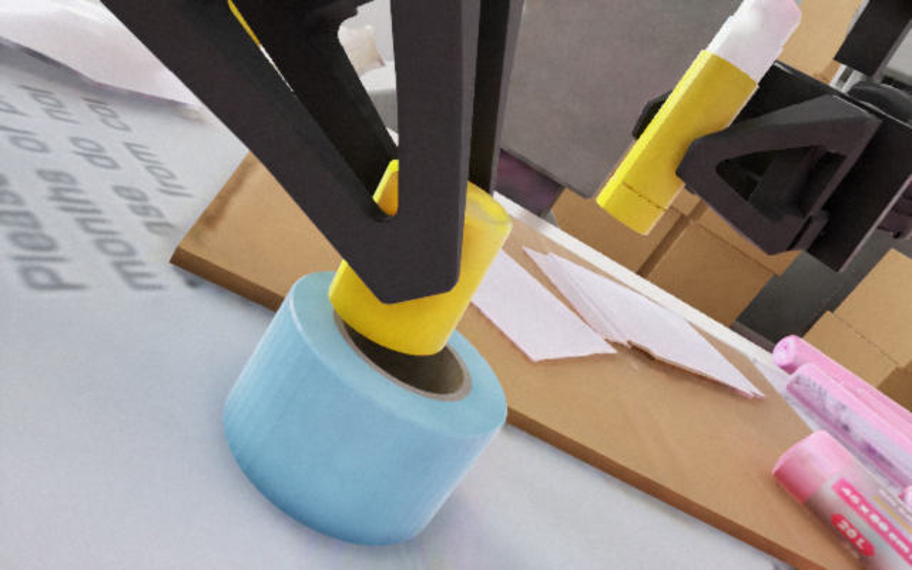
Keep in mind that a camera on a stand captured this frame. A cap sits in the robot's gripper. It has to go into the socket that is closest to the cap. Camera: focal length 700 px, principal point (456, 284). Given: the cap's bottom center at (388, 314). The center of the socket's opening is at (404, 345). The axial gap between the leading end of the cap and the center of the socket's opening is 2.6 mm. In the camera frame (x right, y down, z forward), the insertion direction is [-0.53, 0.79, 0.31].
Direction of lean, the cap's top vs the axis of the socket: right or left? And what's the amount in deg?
5° left
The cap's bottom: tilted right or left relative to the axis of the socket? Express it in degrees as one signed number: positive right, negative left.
5
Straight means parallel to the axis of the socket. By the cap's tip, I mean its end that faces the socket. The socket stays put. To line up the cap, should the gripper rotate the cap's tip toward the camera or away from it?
Rotate the tip 3° toward the camera.
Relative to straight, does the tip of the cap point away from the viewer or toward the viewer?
away
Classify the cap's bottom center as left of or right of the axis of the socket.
Left
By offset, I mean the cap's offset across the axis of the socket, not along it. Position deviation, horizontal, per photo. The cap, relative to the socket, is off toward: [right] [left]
Left
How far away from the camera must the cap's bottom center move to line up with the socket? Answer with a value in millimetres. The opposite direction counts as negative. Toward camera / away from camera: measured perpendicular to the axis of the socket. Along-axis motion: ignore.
-2.6
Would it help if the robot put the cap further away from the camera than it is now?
No
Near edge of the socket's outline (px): (388, 373)
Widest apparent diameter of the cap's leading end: 129 px
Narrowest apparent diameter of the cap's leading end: 57 px
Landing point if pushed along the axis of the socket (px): (382, 324)
